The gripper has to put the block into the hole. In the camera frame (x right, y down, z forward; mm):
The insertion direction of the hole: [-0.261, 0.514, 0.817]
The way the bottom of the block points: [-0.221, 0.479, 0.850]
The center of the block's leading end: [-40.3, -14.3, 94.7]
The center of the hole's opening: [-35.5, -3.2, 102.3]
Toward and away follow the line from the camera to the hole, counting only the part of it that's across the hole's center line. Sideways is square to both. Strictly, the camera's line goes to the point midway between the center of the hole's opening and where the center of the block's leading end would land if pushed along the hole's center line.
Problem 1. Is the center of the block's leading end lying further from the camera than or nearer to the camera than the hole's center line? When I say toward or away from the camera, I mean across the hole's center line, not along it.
further
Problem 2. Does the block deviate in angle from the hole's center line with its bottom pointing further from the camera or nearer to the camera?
further
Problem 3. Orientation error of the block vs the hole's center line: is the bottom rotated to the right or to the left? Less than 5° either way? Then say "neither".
neither
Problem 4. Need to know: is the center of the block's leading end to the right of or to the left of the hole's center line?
left
